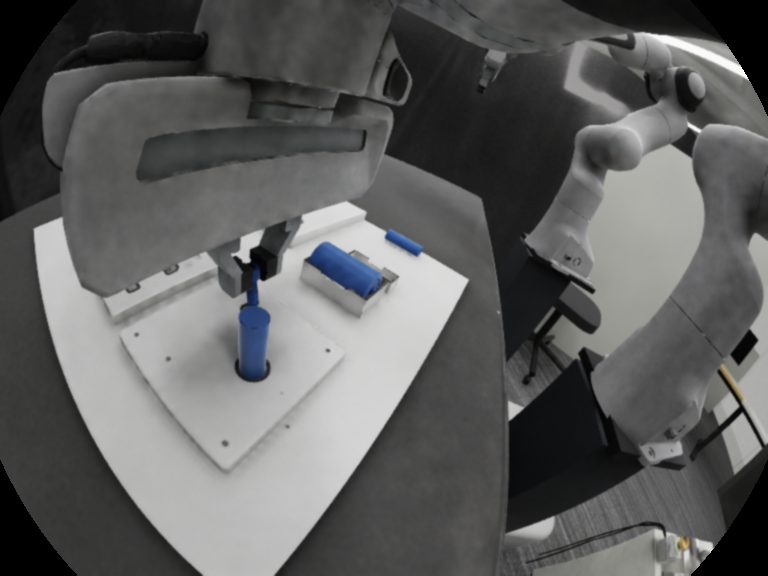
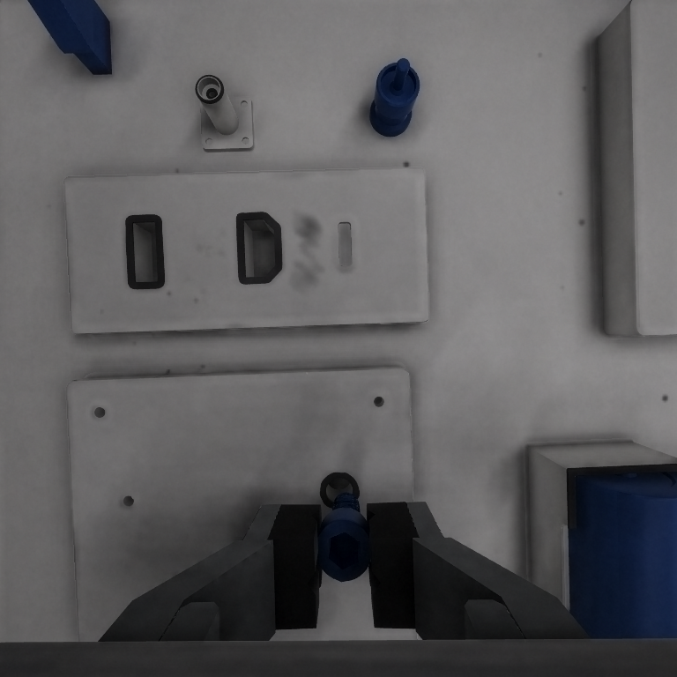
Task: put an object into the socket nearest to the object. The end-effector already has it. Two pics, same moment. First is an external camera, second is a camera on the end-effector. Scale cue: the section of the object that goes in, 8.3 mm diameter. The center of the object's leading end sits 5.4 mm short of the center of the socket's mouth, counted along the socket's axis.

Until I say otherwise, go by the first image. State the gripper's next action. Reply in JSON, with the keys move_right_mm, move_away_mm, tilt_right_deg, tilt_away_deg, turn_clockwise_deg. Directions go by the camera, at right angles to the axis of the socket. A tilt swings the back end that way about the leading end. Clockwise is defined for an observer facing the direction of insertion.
{"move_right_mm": -2.7, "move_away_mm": 0.0, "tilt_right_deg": 10, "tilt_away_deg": -6, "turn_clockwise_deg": 0}
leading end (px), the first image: x=253, y=303
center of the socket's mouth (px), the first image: x=249, y=309
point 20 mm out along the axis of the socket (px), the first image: x=250, y=286
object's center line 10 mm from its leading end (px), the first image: x=251, y=291
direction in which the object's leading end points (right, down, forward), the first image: [-0.15, 0.83, 0.53]
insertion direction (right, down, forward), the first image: [-0.34, 0.77, 0.54]
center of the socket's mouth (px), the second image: x=339, y=491
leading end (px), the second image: x=346, y=505
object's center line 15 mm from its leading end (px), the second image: x=345, y=525
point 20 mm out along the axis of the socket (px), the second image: x=340, y=528
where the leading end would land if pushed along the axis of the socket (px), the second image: x=345, y=496
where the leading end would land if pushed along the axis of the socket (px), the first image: x=252, y=309
